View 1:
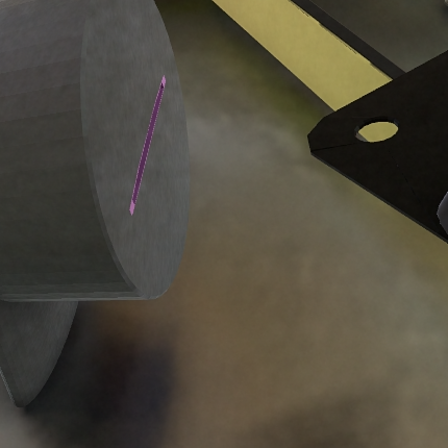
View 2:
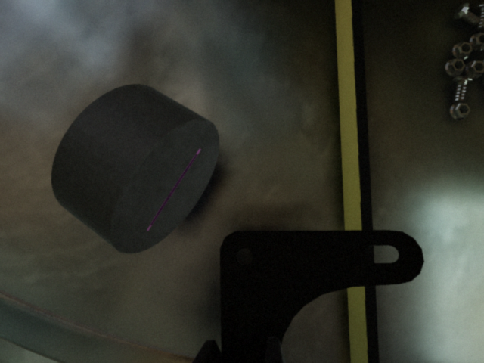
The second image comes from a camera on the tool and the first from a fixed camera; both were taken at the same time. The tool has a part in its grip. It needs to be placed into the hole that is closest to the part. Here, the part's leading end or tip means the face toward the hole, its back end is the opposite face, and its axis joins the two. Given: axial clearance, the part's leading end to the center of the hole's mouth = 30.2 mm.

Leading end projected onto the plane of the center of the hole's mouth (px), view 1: [146, 155]
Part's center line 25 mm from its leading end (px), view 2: [269, 282]
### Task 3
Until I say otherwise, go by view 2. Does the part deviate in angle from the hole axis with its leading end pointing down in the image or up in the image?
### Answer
Up
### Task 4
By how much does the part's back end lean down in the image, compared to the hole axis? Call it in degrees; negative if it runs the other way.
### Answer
11
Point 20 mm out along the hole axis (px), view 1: [249, 124]
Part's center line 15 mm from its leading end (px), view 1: [400, 129]
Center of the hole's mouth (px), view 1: [148, 137]
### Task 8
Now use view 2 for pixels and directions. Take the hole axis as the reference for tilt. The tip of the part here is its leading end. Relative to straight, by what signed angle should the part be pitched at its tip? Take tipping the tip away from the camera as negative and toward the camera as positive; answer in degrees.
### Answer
+4°
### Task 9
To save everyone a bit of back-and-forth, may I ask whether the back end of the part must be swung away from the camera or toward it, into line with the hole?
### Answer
Away
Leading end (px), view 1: [307, 136]
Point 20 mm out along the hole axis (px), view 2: [210, 214]
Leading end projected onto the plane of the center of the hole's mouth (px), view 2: [169, 198]
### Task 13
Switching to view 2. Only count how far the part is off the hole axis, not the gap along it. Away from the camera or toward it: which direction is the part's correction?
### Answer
Toward the camera.
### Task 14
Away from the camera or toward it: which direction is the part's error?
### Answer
Away from the camera.
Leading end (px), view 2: [225, 236]
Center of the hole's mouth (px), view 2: [173, 189]
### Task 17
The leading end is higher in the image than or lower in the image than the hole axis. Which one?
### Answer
Lower
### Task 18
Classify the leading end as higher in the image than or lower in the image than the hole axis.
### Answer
Lower
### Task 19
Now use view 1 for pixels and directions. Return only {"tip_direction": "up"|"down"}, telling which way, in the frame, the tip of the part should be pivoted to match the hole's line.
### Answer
{"tip_direction": "down"}
